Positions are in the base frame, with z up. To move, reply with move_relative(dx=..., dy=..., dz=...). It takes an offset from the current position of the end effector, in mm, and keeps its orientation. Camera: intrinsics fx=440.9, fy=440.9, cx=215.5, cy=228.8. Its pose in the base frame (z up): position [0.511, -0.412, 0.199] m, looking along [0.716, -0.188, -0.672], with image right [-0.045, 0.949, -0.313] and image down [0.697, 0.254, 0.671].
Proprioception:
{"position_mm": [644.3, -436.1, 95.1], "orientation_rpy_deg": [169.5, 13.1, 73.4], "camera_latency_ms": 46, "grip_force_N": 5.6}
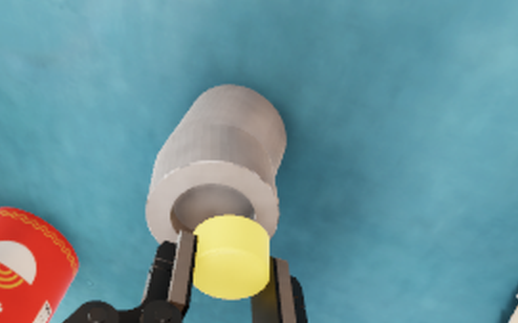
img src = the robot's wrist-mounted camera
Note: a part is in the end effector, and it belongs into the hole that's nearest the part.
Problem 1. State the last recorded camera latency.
46 ms

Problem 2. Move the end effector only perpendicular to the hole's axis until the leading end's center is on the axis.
move_relative(dx=2.3, dy=-6.9, dz=2.4)
